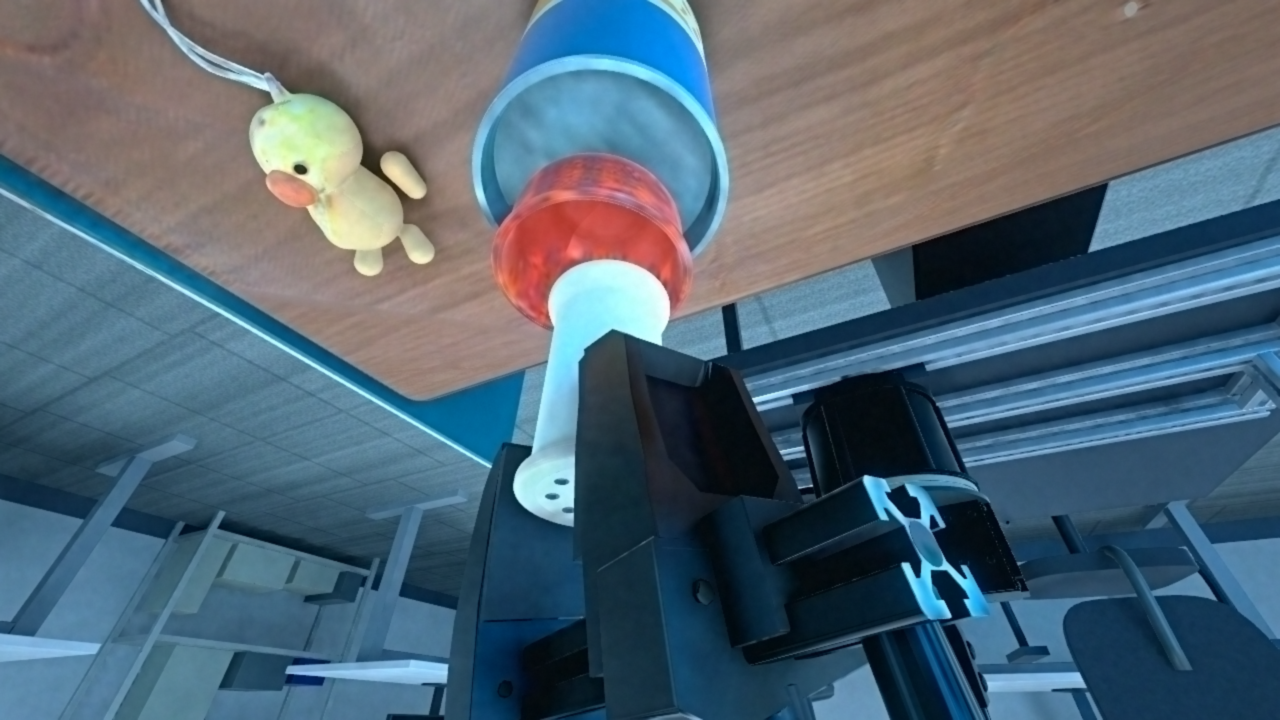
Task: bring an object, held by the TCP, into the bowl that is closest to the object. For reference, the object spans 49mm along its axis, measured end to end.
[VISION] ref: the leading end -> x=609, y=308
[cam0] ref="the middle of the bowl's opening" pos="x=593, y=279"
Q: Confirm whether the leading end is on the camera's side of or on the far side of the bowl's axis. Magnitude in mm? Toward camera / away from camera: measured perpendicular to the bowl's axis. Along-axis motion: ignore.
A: 6 mm to the far side

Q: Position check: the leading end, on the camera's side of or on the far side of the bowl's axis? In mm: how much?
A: 6 mm to the far side

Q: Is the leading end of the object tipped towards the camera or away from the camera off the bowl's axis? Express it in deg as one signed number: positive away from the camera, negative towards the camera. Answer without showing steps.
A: +4

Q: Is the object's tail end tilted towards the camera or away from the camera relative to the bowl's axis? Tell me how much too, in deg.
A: 4° towards

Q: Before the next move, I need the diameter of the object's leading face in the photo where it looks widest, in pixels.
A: 121

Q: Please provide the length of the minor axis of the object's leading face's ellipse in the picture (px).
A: 90

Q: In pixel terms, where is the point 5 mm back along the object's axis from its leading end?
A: x=608, y=322

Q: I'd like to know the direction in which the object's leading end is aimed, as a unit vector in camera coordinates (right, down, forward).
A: [0.00, -0.75, 0.66]

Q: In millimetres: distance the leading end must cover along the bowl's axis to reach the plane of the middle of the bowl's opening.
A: 3 mm

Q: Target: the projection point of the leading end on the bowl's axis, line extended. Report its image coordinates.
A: x=592, y=288

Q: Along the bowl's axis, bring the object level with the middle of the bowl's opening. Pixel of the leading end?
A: x=610, y=299
